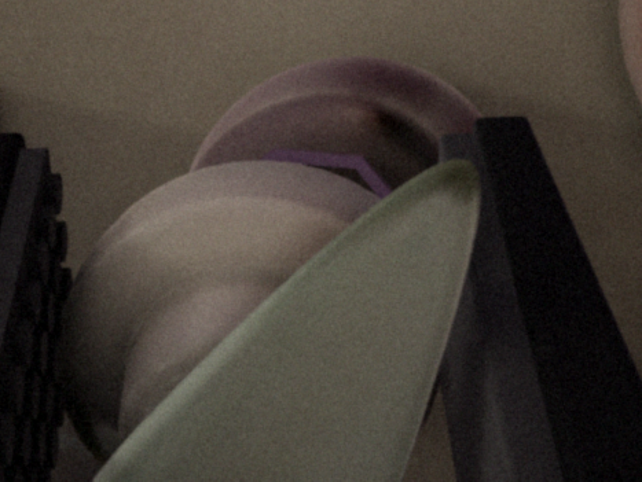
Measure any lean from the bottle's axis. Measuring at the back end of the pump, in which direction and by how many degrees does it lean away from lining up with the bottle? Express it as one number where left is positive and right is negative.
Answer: -4.8°
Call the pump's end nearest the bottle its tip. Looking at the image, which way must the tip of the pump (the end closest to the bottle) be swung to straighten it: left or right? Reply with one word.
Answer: right
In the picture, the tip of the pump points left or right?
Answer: left
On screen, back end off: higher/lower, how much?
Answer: Lower, 22.2°
